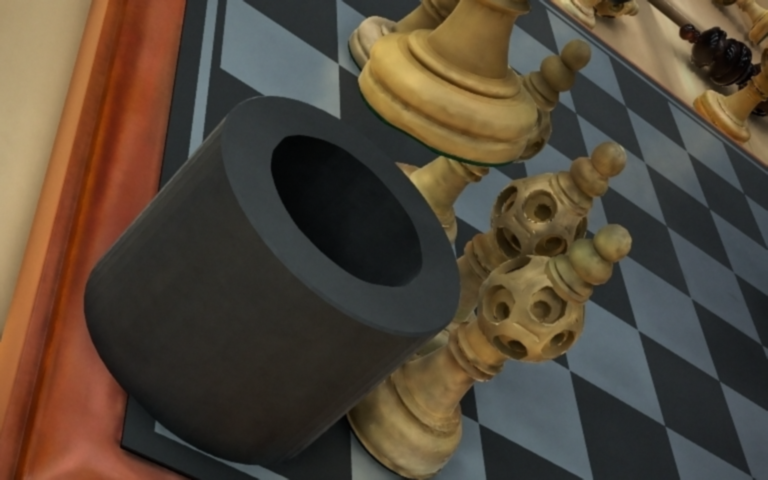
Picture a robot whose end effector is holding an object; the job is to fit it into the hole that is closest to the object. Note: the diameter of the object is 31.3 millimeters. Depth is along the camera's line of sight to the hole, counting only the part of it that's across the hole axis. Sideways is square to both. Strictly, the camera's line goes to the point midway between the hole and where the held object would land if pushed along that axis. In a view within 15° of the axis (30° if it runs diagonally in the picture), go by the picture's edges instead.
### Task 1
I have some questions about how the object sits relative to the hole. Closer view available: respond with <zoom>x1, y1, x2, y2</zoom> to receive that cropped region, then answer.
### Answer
<zoom>240, 0, 650, 410</zoom>
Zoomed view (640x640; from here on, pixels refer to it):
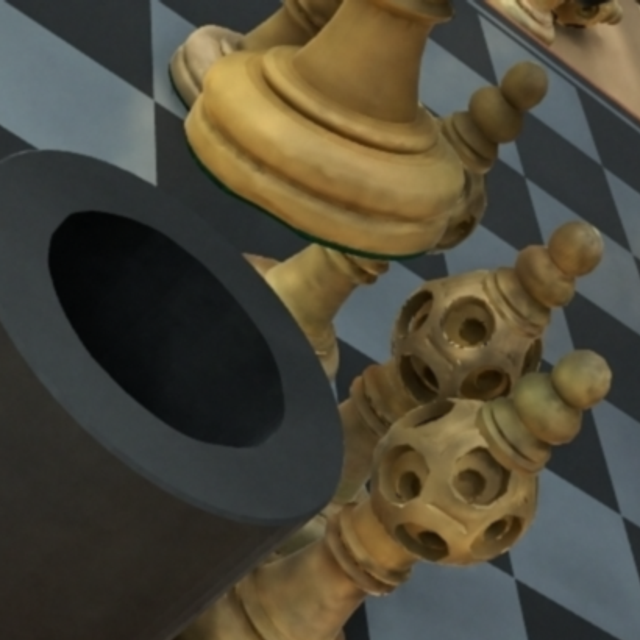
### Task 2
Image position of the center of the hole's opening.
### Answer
x=170, y=326
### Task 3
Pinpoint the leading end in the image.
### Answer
x=310, y=186
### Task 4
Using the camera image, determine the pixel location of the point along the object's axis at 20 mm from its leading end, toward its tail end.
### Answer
x=384, y=26
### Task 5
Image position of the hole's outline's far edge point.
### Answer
x=219, y=278
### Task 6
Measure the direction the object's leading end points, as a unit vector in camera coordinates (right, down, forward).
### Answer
[-0.37, 0.81, 0.46]
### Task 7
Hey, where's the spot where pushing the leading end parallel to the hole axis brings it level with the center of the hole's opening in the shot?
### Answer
x=171, y=323
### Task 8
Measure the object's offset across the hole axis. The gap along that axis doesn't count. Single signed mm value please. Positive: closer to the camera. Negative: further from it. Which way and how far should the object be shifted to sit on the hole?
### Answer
0.7
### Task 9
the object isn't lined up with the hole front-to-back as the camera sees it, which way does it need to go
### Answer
forward, toward the camera
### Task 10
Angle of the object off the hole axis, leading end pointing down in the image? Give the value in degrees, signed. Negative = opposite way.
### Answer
19
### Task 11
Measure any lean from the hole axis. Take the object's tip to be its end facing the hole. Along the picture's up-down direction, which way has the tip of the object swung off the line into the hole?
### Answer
Downward
